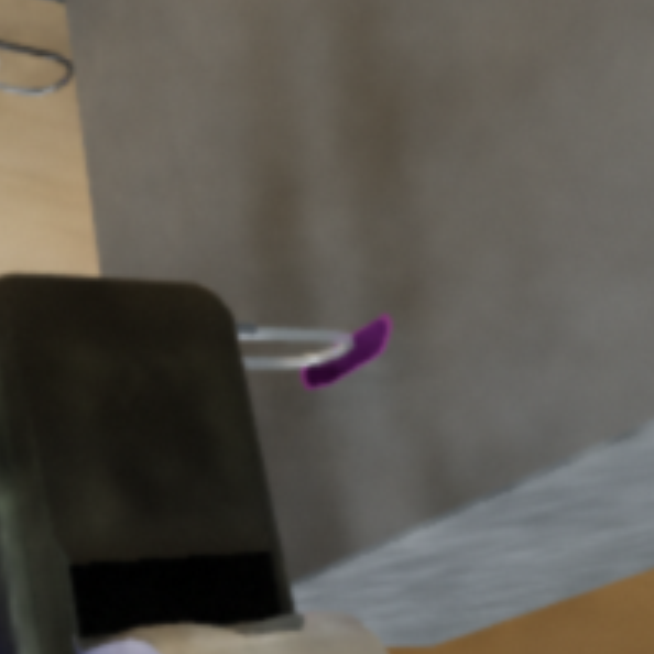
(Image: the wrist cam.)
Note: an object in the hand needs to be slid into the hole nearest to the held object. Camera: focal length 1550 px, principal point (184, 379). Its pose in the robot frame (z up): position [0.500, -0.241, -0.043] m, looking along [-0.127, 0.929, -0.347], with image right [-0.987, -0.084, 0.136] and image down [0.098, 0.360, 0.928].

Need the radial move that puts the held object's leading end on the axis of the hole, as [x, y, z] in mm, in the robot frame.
[0.3, 0.5, 0.1]

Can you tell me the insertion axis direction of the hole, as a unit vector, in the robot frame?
[-0.88, 0.47, 0.00]

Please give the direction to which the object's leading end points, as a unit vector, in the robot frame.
[-0.88, 0.46, -0.06]

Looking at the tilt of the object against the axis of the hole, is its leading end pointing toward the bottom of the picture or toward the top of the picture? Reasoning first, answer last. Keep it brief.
Leading end at (342, 352)
10 mm back along its center line: (251, 348)
If it were straight, that would be at (250, 341)
The difference has a component of 6.8 px toward the bottom of the picture
At about 11.81 px/mm, that's 6.8 / 11.81 = 0.6 mm
Its tail end leans asin(0.6 / 10) = 3° that way, so its leading end points toward the top of the picture
So: up

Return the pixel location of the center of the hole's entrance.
(345, 357)

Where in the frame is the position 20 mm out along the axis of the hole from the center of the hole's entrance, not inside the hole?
(155, 335)

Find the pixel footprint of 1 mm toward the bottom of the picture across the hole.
11.3

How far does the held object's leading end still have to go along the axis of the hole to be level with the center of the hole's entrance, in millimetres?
0.8 mm

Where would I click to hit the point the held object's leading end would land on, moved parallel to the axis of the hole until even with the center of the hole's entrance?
(349, 353)
